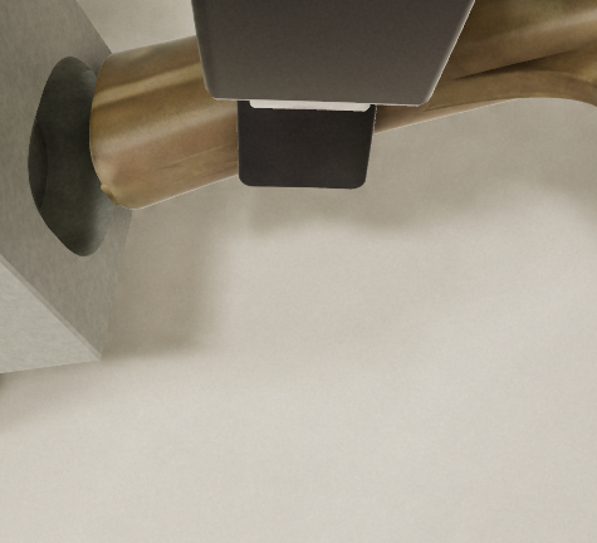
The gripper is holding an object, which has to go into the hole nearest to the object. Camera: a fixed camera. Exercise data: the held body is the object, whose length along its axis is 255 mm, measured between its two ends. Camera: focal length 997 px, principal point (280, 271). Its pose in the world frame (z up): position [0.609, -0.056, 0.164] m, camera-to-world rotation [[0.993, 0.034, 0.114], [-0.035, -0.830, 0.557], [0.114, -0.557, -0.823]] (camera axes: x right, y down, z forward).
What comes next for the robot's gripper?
Tilt the object's tail end 3° toward the bottom of the picture and 3° nearer to the camera, pivoting on its leading end. Shift the object 3 mm toward the bottom of the picture and 10 mm nearer to the camera. Then slide it straight in.
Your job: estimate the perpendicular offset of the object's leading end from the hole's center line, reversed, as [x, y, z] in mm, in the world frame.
[-3.2, -8.5, 4.2]
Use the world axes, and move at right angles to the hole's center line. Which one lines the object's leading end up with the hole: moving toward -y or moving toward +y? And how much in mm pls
8 mm -y
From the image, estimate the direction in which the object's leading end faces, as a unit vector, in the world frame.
[-0.88, 0.03, -0.47]
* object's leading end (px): (116, 132)
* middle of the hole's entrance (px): (79, 154)
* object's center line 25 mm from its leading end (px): (237, 98)
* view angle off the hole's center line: 60°
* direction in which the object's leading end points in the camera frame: [-0.93, 0.20, 0.30]
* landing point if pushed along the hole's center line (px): (101, 135)
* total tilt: 4°
